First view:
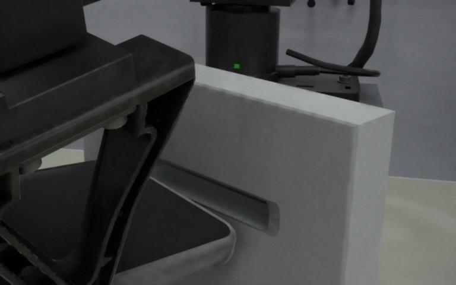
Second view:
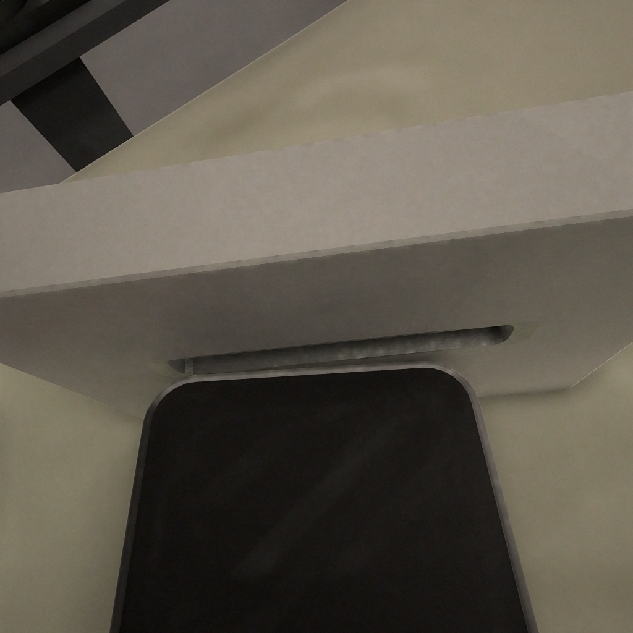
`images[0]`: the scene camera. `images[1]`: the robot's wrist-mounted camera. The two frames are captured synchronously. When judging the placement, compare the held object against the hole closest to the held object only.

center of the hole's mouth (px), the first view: (192, 185)
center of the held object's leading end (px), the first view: (176, 202)
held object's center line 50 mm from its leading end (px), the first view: (67, 230)
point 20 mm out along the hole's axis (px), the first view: (151, 201)
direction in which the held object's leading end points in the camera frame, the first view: [0.67, -0.12, 0.74]
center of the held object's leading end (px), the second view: (309, 373)
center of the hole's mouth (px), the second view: (334, 352)
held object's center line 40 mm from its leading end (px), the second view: (318, 560)
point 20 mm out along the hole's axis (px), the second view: (340, 443)
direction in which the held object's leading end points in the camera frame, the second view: [-0.05, -0.85, 0.53]
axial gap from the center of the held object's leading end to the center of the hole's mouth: 0.002 m
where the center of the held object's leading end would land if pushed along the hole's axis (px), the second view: (309, 367)
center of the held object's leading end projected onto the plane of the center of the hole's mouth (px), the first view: (179, 201)
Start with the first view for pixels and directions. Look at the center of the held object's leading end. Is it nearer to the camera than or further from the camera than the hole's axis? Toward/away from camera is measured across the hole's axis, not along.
further
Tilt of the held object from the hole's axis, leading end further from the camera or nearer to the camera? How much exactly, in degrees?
further, 5 deg
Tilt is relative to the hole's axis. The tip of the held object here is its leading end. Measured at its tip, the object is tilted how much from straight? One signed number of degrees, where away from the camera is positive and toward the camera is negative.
+5°
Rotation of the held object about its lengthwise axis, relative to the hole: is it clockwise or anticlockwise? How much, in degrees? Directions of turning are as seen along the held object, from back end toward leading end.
clockwise, 7 deg
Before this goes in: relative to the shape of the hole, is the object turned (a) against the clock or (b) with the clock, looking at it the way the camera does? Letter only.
b
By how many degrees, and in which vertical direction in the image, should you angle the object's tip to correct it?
5° up
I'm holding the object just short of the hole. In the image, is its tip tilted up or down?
Down
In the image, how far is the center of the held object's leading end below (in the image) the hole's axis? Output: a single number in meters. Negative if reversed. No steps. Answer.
+0.004
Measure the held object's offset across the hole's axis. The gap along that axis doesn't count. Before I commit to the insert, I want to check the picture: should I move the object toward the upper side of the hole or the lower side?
Move it toward the upper side in the picture.
